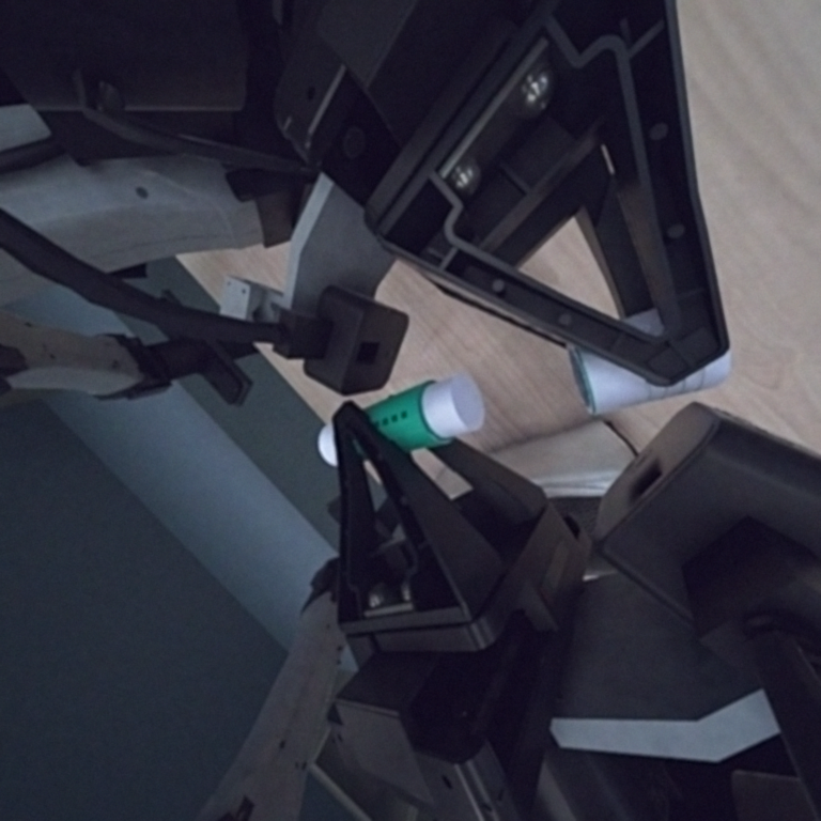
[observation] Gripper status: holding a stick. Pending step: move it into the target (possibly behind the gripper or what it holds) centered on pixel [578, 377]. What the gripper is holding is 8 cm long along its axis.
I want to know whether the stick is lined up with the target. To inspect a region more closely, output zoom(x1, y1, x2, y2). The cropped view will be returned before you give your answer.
zoom(300, 190, 630, 520)
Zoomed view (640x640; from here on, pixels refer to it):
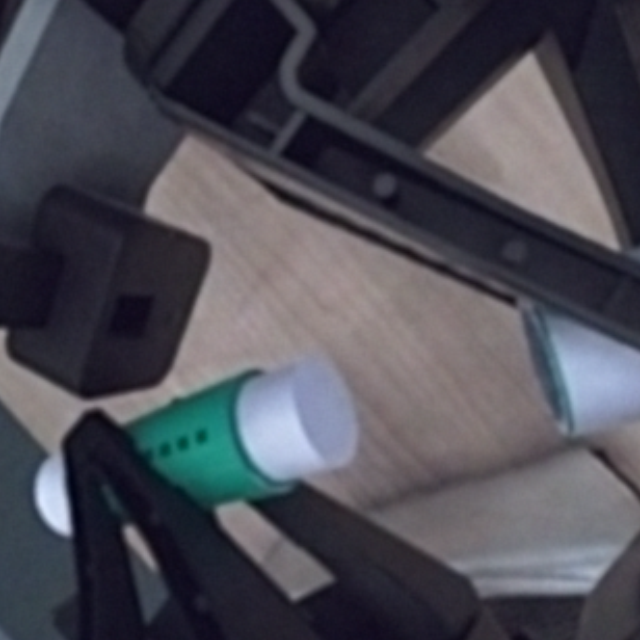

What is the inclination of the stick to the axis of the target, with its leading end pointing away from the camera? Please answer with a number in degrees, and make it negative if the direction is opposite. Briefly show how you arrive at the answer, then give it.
If it were straight, the stick would be seen about 104° from end-on
It's seen about 118° from end-on
Its rear end leans 118 - 104 = 14° away from the camera, so its leading end points toward the camera
=> -14

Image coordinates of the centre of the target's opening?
(541, 363)

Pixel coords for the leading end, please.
(327, 409)

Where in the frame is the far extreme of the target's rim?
(534, 364)

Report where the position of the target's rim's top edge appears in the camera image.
(521, 300)

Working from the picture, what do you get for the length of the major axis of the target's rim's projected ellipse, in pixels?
133 px

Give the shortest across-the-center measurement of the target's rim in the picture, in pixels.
17 px

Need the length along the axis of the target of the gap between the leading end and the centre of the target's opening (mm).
33.2 mm

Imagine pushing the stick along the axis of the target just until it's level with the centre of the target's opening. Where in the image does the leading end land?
(544, 344)
